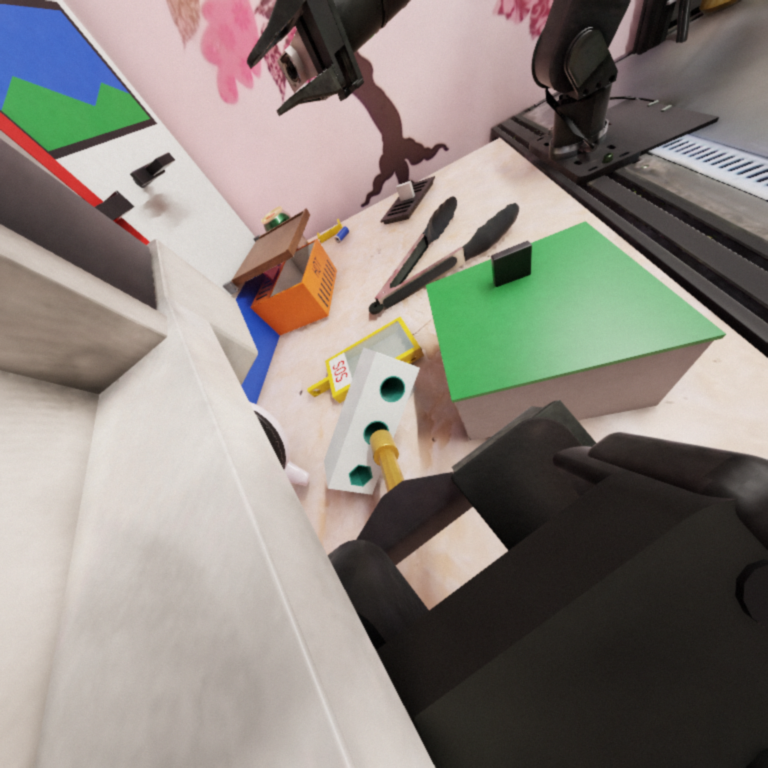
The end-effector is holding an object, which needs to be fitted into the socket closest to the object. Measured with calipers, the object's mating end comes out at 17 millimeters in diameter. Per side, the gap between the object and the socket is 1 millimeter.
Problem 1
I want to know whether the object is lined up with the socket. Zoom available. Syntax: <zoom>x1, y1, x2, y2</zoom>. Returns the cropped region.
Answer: <zoom>350, 400, 450, 500</zoom>
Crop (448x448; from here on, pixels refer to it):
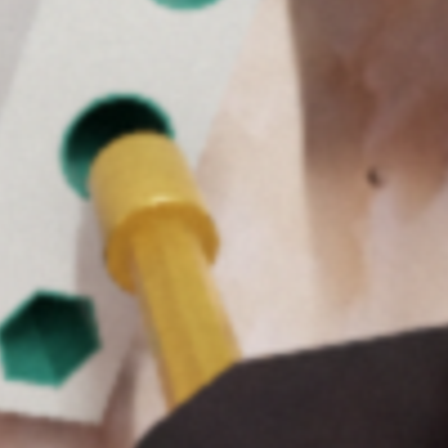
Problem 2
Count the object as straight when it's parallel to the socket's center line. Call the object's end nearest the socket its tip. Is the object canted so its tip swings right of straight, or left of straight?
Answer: Right
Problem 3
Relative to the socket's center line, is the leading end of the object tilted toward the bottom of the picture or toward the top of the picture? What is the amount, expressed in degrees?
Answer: Up, 5°
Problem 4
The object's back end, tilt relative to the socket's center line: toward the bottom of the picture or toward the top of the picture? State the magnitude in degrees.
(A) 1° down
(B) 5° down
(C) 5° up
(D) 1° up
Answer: B
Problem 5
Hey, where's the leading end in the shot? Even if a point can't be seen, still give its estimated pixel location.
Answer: (137, 173)
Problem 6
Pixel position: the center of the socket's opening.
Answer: (118, 149)
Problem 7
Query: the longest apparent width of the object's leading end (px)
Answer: 100 px
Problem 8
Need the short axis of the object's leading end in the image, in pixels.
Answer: 87 px
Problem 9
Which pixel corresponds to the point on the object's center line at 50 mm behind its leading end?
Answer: (205, 382)
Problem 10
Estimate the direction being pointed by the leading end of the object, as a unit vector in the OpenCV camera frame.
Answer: [-0.18, -0.30, 0.94]
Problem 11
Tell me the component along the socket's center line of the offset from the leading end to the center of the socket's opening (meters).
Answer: 0.0136 m
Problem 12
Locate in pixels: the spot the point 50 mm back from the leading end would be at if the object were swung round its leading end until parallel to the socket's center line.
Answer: (255, 346)
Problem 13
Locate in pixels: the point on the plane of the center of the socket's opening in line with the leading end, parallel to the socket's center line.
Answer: (115, 141)
